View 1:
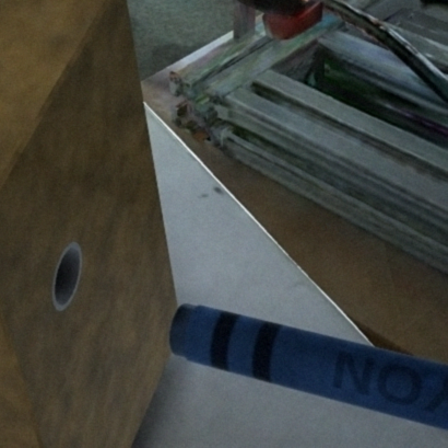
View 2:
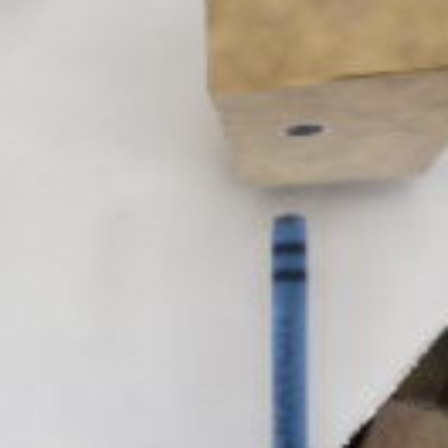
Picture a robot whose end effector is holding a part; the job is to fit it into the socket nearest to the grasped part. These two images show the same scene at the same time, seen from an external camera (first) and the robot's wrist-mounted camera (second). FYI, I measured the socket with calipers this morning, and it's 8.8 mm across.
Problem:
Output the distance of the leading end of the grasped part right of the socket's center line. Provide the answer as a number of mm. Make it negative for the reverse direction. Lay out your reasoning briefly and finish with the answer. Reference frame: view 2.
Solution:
Leading end at (289, 217), socket at (304, 130)
Gap along the axis ≈ 18.5 mm
Pushed straight in, it lands at (288, 132)
Its miss has a component of 16.2 px left
Scale that way ≈ 4.67 px/mm
Offset = 16.2 / 4.67 = 3.5 mm
Answer: -3.5
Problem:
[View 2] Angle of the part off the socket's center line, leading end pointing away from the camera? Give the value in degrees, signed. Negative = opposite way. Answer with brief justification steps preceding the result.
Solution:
If it were straight, the part would be seen about 81° from end-on
It's seen about 78° from end-on
Its tail end leans 81 - 78 = 3° closer to the camera, so its leading end points farther from the camera
Answer: 3
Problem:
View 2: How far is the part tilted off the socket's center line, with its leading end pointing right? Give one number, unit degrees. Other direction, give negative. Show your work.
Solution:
Leading end at (289, 217)
30 mm back along its center line: (289, 353)
If it were straight, that would be at (290, 353)
The difference has a component of 0.8 px left
At about 4.55 px/mm, that's 0.8 / 4.55 = 0.2 mm
Its tail end leans asin(0.2 / 30) = 0° that way
Answer: 0
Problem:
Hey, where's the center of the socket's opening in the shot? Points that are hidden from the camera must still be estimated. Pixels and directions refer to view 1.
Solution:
(67, 276)
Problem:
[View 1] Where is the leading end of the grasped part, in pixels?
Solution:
(177, 328)
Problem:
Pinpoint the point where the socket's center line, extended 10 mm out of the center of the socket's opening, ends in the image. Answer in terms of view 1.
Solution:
(130, 293)
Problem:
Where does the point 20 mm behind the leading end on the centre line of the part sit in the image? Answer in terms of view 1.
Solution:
(321, 365)
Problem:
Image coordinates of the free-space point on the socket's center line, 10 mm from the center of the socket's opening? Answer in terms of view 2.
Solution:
(304, 177)
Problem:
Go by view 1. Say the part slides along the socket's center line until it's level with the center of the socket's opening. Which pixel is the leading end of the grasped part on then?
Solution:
(58, 294)
